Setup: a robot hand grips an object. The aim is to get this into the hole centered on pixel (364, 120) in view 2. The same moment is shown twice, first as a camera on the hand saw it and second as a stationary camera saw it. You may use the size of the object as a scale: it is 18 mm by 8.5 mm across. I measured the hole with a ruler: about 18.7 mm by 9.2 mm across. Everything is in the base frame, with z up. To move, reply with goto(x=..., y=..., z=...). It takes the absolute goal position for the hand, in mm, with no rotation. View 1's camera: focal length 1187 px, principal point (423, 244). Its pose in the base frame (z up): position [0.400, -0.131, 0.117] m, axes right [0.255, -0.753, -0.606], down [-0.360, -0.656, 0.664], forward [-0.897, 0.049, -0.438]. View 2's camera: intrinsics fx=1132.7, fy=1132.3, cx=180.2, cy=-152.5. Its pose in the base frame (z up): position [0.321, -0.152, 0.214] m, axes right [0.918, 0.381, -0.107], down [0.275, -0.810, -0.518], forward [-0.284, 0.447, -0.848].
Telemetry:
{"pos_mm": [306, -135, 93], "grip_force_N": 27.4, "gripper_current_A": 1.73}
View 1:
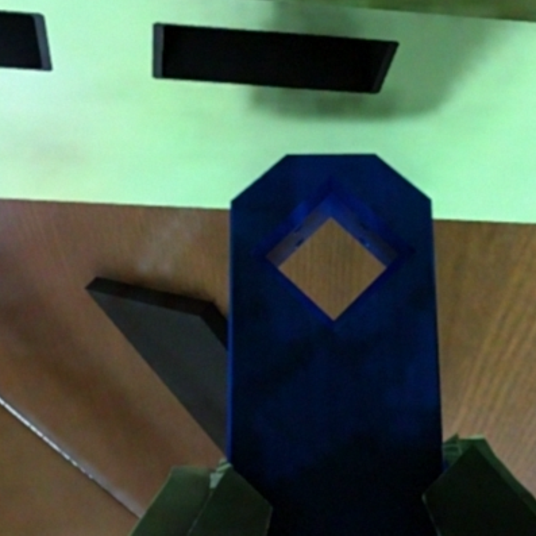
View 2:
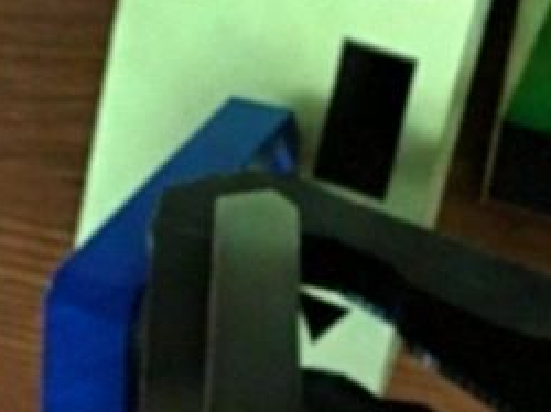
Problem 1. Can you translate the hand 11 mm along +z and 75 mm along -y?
goto(x=306, y=-210, z=104)
